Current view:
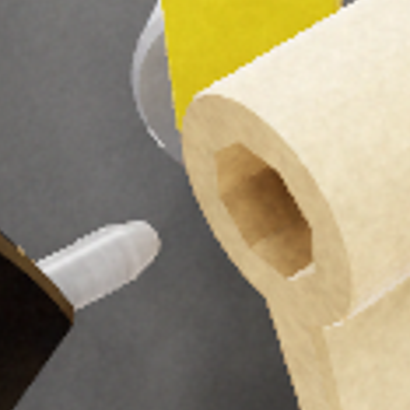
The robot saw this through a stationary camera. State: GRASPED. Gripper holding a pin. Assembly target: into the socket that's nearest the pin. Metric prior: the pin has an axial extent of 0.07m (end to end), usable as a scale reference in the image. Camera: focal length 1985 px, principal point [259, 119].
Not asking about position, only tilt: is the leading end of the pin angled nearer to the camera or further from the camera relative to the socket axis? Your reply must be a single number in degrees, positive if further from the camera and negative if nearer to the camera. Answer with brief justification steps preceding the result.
If it were straight, the pin would be seen about 68° from end-on
It's seen about 66° from end-on
Its tail end leans 68 - 66 = 2° nearer to the camera, so its leading end points further from the camera
So: 2
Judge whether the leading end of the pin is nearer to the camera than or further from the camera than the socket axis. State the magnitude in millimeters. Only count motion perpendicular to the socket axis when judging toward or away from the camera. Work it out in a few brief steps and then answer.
Leading end at [150, 236], socket at [263, 211]
Gap along the axis ≈ 9.0 mm
Pushed straight in, it lands at [219, 194]
Its miss has a component of 28.8 px further from the camera
Scale that way ≈ 4.08 px/mm
Offset = 28.8 / 4.08 = 7.1 mm
So: further, 7.1 mm
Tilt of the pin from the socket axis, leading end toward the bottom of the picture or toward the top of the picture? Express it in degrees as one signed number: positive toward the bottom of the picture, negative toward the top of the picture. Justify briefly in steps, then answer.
Leading end at [150, 236]
10 mm back along its center line: [69, 279]
If it were straight, that would be at [71, 285]
The difference has a component of 6.1 px toward the top of the picture
At about 9.99 px/mm, that's 6.1 / 9.99 = 0.6 mm
Its tail end leans asin(0.6 / 10) = 3° that way, so its leading end points toward the bottom of the picture
So: 3
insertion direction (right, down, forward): [0.77, -0.46, 0.45]
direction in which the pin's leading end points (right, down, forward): [0.78, -0.40, 0.48]
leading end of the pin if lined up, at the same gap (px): [194, 255]
